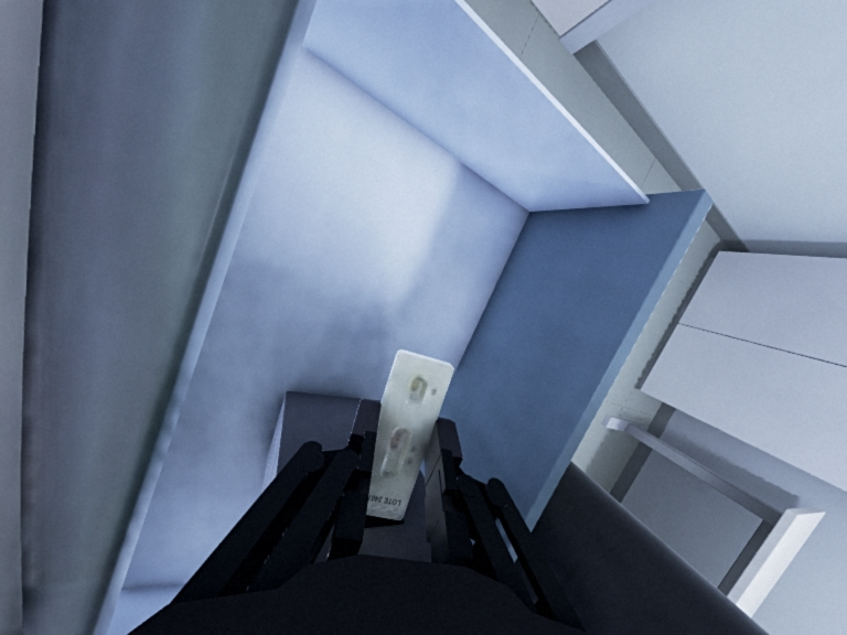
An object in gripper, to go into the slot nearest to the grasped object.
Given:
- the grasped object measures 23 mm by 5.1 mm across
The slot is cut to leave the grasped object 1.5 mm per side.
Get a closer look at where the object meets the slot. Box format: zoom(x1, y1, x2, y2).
zoom(230, 300, 510, 580)
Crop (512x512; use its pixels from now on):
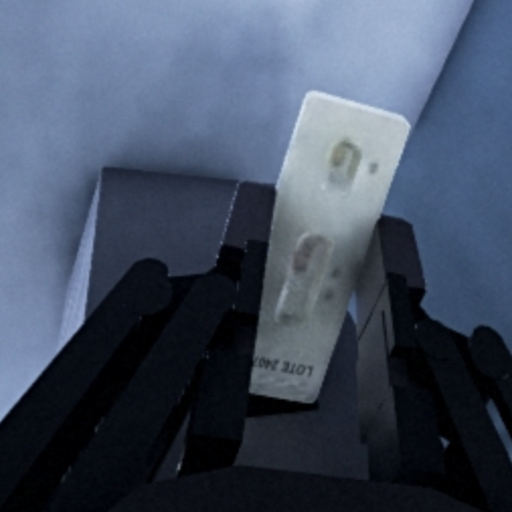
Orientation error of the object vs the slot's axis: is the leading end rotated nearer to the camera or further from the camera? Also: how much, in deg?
Nearer, 4°
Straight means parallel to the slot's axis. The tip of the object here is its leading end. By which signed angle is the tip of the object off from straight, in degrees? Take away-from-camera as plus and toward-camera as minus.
-4°
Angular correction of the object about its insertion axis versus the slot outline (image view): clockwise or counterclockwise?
counterclockwise
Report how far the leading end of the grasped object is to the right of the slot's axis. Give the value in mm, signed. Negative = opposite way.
0
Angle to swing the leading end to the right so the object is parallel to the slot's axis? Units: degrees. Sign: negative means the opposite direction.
-2
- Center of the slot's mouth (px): (263, 398)
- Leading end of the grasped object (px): (265, 387)
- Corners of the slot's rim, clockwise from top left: (204, 386), (310, 378), (320, 409), (208, 421)
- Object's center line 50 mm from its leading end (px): (333, 184)
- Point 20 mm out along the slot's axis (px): (291, 324)
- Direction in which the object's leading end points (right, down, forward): [-0.31, 0.95, 0.10]
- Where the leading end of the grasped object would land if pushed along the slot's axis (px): (261, 397)
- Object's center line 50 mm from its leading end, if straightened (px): (338, 193)
